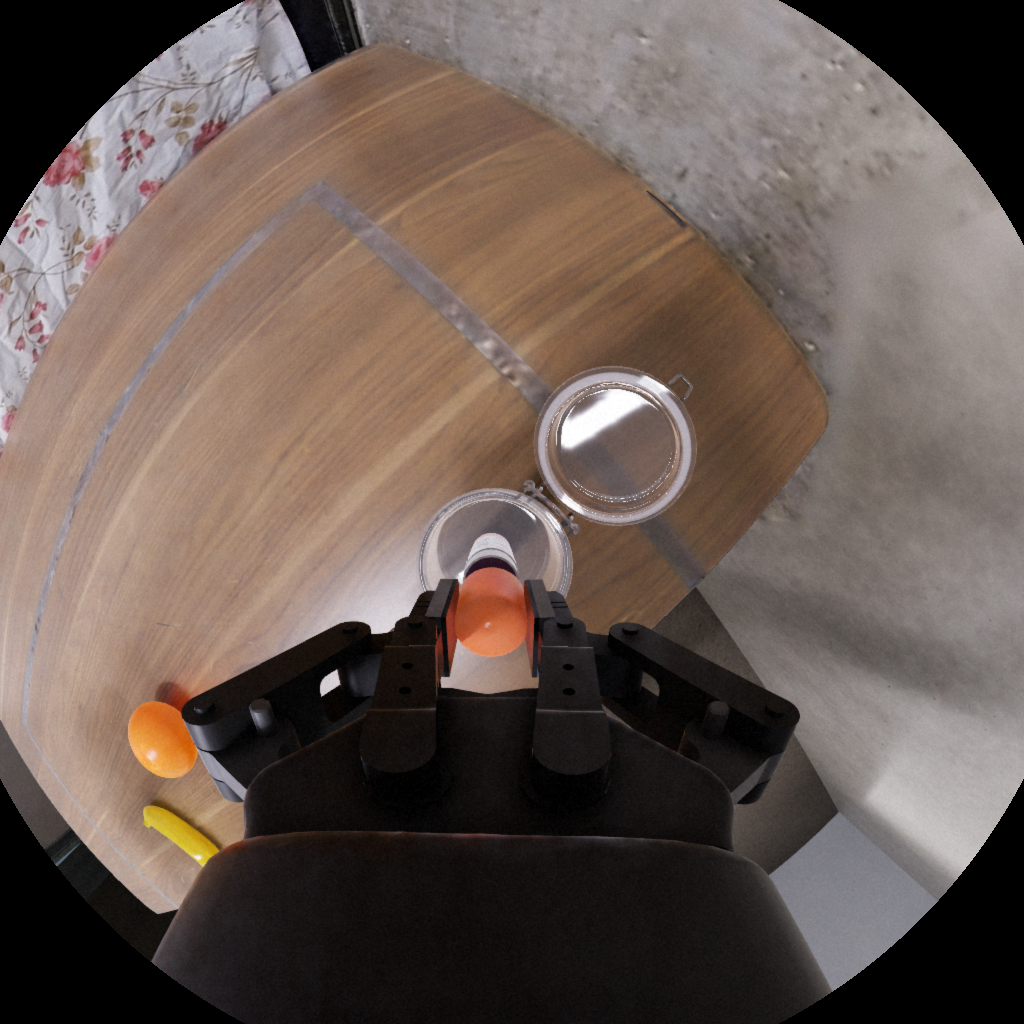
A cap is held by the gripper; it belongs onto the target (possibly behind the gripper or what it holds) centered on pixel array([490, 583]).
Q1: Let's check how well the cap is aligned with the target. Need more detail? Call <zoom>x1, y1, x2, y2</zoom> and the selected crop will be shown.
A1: <zoom>420, 530, 550, 660</zoom>
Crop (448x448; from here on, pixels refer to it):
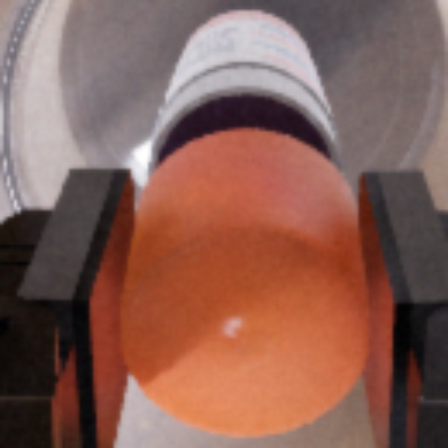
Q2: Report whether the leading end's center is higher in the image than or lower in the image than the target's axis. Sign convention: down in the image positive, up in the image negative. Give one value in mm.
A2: +3.9
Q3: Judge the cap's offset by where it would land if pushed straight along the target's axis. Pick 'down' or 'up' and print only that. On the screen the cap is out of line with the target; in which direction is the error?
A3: down
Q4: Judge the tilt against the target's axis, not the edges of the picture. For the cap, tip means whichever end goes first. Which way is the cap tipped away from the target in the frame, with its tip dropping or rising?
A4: rising
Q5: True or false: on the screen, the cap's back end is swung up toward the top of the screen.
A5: False
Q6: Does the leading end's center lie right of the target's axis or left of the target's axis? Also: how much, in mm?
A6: 0.4 mm right
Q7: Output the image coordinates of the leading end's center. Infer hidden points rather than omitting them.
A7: x=247, y=231
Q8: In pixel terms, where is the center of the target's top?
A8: x=244, y=184
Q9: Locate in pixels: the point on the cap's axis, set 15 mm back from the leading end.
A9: x=245, y=293
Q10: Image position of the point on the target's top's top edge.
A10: x=243, y=85
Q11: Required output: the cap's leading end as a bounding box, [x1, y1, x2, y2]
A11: [135, 128, 359, 327]
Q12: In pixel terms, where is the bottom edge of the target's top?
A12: x=245, y=279
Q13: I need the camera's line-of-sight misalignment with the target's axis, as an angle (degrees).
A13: 12.5
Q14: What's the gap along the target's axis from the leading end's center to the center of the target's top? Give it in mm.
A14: Unclear from nearly end-on: probably 1 to 19 mm. A look from the side would settle it.
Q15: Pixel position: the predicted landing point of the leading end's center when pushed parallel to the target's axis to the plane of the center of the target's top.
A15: x=247, y=214
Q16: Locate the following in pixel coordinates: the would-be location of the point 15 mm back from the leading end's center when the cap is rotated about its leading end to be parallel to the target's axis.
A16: x=247, y=265
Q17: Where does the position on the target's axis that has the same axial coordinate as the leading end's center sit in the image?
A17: x=244, y=200
